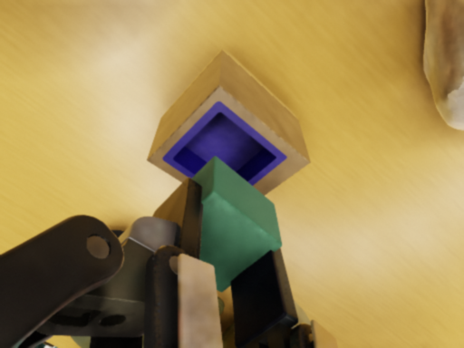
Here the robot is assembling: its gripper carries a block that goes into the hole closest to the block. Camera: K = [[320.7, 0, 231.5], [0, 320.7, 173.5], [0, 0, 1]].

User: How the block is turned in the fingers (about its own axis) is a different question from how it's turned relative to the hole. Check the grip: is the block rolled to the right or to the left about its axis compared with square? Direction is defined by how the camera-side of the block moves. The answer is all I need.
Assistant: right
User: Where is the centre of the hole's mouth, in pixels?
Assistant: [224, 158]
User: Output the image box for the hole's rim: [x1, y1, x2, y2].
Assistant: [170, 111, 278, 197]
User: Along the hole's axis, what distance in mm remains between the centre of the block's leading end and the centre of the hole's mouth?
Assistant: 28 mm
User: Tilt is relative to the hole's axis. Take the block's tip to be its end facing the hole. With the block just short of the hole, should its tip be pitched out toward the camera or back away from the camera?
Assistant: Out toward the camera
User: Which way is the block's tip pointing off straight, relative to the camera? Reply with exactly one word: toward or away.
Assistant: away
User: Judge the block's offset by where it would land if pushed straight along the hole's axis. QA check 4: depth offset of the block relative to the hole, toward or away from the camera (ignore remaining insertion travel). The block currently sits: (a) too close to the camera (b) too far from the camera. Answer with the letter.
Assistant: b
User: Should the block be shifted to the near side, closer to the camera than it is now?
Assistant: Yes
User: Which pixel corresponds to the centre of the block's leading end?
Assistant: [219, 205]
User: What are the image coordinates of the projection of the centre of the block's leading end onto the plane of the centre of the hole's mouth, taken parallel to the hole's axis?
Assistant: [221, 163]
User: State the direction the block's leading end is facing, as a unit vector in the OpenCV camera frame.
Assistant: [-0.05, -0.50, 0.86]
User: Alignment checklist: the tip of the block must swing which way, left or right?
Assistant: right
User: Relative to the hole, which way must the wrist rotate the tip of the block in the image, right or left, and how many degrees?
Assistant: Right, 2.7 degrees
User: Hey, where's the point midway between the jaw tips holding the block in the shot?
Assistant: [220, 223]
